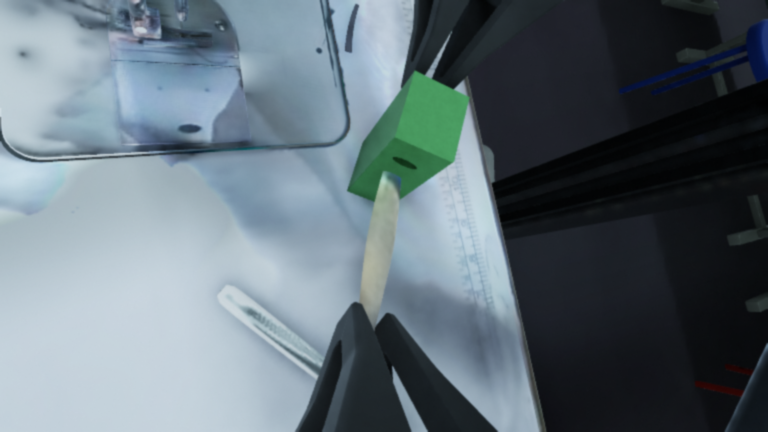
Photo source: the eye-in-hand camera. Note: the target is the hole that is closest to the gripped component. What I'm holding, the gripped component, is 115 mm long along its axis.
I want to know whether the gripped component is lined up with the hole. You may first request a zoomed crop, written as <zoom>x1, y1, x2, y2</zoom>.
<zoom>300, 130, 450, 280</zoom>
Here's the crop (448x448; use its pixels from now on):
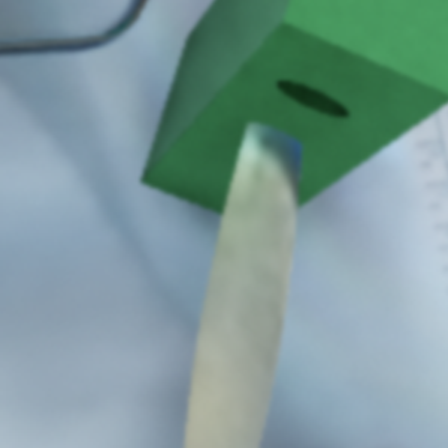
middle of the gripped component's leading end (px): [275, 136]
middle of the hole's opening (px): [313, 99]
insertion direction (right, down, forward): [0.26, -0.91, 0.31]
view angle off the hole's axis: 64°
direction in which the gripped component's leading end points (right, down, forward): [0.15, -0.85, 0.50]

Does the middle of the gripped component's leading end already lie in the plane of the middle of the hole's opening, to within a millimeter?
no
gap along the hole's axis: 10.1 mm
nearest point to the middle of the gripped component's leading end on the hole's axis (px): [297, 154]
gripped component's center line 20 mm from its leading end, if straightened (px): [241, 253]
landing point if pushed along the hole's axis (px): [291, 81]

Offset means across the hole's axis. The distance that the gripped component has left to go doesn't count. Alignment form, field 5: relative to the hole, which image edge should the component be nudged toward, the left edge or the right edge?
Right edge

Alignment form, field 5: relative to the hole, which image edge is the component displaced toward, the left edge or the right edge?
Left edge

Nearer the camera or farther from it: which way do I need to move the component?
Farther from it.

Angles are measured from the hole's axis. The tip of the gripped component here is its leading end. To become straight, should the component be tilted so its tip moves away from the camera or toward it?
It should be tilted so its tip moves toward the camera.

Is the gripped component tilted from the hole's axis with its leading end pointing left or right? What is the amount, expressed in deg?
5° left

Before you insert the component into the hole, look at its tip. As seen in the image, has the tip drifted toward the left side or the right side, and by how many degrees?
The left side, 5 degrees
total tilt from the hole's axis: 13°
